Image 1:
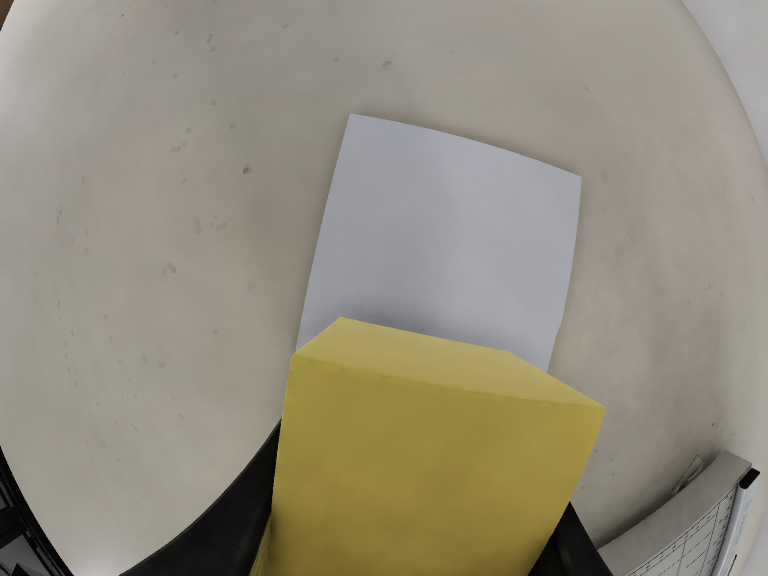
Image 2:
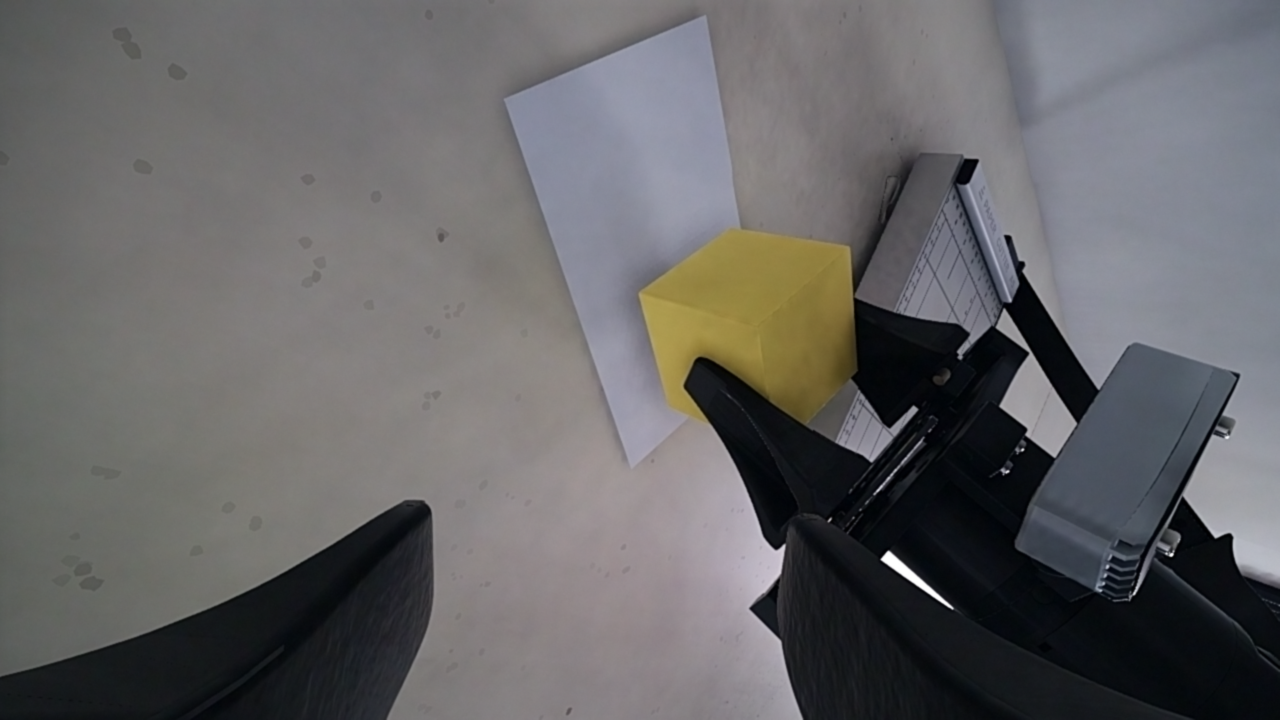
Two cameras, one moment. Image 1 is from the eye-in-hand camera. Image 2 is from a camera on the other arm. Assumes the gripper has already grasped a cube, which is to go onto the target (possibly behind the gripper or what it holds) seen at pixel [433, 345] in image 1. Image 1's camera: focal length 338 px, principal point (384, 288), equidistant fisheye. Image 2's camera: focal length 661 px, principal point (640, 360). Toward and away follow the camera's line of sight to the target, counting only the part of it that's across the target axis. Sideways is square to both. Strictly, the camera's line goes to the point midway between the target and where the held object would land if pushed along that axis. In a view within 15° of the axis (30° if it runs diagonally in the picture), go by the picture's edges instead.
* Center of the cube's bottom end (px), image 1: (407, 416)
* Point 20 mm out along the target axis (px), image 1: (441, 356)
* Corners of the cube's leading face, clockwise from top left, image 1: (339, 315), (509, 350), (463, 493), (311, 468)
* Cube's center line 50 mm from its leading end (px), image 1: (421, 503)
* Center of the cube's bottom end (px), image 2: (698, 317)
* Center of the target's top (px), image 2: (665, 256)
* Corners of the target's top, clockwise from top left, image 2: (503, 99), (705, 11), (763, 351), (630, 469)
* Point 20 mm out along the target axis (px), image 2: (699, 263)
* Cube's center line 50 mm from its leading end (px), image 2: (794, 345)
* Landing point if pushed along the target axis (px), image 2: (667, 308)
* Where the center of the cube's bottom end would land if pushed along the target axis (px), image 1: (404, 398)

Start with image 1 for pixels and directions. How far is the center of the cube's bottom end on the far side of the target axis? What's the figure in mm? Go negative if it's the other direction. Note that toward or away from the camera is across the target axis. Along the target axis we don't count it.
16.7

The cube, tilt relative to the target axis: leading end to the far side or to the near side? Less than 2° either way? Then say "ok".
ok

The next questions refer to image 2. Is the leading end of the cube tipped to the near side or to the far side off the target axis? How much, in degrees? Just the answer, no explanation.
Near side, 0.6°
